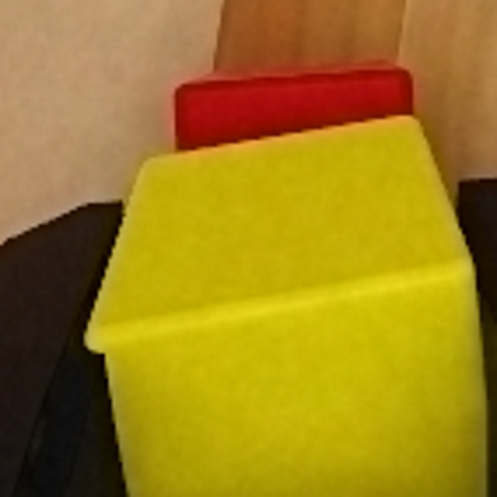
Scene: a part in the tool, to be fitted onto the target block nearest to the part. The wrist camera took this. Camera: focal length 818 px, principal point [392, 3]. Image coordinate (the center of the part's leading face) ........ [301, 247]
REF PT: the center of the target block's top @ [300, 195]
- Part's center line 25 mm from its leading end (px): [310, 414]
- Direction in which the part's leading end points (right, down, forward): [-0.13, -0.28, 0.95]

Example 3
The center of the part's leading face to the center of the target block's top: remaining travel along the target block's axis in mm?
Unclear from nearly end-on: probably 3 to 15 mm. A look from the side would help.
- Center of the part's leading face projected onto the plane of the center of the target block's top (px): [302, 231]

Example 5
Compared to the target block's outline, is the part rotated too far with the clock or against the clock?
against

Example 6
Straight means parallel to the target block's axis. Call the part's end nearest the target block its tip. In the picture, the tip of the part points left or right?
left

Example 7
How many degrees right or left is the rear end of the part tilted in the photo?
2° right.

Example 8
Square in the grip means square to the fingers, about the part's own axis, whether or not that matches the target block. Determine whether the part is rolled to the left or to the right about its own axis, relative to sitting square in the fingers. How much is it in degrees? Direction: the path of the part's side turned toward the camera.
Left, 6°

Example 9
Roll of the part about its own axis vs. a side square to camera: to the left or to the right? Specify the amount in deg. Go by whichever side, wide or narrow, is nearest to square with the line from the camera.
Left, 6°

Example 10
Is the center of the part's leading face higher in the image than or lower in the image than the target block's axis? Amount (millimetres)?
Lower, 4 mm

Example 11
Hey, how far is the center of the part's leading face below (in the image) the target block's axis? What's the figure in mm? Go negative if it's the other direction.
4

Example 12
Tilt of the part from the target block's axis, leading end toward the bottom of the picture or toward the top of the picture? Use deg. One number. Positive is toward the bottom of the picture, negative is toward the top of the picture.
-18

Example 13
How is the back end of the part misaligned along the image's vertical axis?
Tilted down
